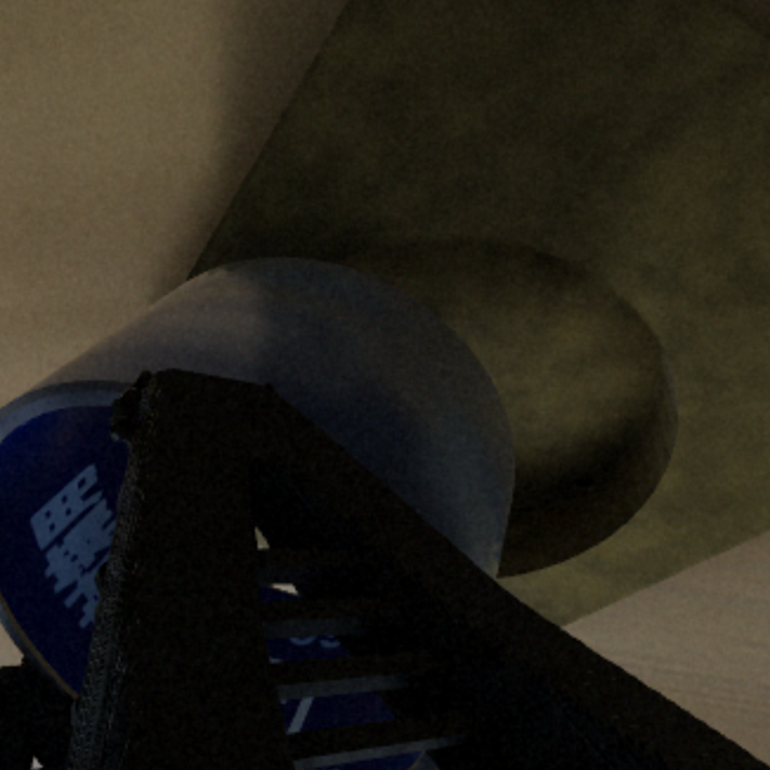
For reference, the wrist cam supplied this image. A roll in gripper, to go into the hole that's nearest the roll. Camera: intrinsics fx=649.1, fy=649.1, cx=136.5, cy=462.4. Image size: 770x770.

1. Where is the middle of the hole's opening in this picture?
[425, 434]
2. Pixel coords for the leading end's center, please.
[287, 456]
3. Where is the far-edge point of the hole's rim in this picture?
[368, 563]
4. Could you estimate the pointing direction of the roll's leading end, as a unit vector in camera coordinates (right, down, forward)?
[0.51, -0.51, 0.70]
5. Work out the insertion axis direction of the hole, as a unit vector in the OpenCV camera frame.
[0.44, -0.56, 0.70]
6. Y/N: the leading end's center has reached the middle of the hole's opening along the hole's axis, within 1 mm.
no
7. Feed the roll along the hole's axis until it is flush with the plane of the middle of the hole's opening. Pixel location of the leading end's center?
[308, 412]
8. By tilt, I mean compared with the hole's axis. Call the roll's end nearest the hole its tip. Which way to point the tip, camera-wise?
Toward the camera.
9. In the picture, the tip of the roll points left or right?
right
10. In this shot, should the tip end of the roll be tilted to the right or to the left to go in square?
It should be tilted to the left.
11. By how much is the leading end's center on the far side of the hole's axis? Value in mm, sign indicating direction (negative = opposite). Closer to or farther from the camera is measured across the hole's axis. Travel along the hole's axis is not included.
3
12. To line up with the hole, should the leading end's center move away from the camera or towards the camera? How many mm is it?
3 mm towards
